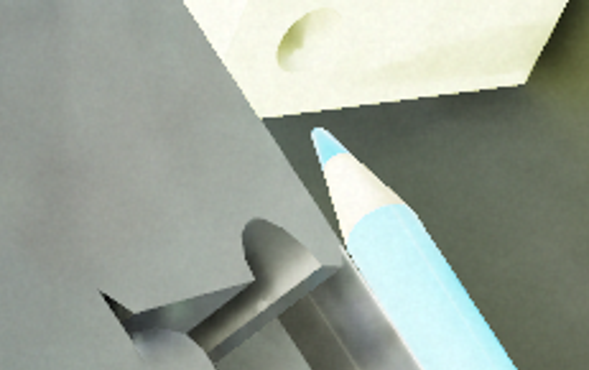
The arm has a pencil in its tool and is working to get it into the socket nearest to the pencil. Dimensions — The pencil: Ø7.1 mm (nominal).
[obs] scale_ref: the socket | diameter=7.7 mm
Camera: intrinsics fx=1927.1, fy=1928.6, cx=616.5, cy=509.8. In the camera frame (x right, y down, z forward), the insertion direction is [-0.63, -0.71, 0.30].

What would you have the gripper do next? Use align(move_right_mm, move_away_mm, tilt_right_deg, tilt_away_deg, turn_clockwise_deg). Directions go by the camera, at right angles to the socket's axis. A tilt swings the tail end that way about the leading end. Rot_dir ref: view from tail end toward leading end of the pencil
align(5.3, -3.0, 7, 11, 0)
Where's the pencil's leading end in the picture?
(316, 130)
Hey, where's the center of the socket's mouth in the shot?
(309, 40)
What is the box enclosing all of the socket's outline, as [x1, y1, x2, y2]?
[276, 7, 342, 72]
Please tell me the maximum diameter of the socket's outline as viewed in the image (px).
81
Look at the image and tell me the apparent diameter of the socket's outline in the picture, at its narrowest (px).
46
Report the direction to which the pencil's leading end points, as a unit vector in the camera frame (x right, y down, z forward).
[-0.49, -0.74, 0.46]
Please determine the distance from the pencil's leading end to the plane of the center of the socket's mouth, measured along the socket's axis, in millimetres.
5.9
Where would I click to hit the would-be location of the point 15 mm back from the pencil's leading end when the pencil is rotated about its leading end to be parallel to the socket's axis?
(410, 234)
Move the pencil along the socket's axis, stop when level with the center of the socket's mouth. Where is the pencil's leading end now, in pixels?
(281, 91)
